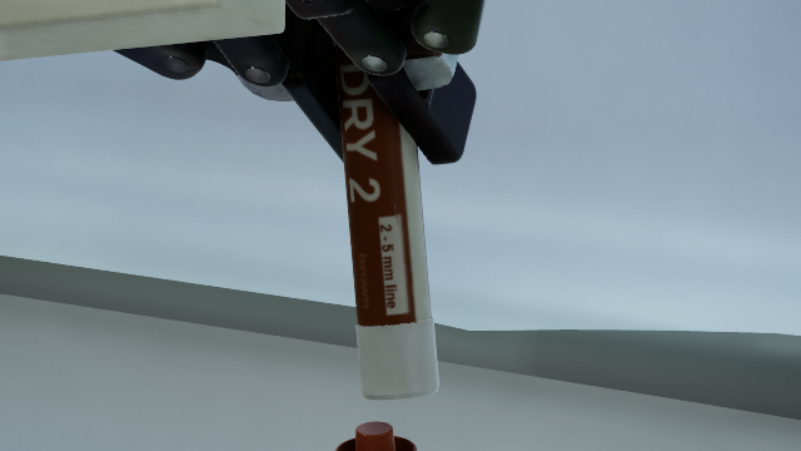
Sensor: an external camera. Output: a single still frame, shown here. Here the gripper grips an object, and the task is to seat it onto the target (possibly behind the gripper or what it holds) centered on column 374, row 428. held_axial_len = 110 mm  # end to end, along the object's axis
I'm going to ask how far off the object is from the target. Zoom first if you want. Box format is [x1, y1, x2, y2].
[330, 240, 540, 450]
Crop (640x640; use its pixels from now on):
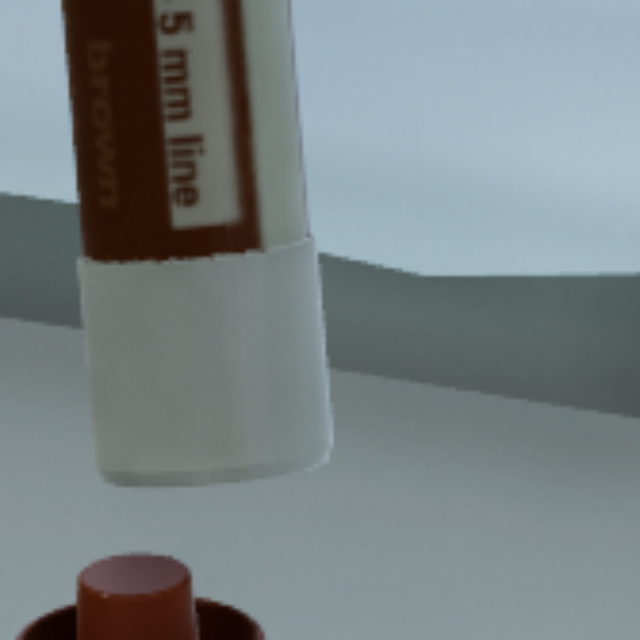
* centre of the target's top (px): (133, 574)
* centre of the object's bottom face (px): (215, 470)
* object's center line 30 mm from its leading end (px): (179, 68)
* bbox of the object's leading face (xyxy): [97, 452, 334, 489]
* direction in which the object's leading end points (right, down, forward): [0.09, 0.99, 0.07]
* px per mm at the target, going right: 13.6
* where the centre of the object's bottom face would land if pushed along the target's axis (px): (218, 529)

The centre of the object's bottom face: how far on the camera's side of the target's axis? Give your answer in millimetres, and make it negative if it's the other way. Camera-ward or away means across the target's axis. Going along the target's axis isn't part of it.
-8

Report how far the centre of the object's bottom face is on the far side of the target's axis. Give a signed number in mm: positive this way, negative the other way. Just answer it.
8

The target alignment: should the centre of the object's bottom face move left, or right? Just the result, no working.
left

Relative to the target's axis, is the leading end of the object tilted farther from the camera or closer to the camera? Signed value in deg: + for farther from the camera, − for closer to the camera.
-14.7
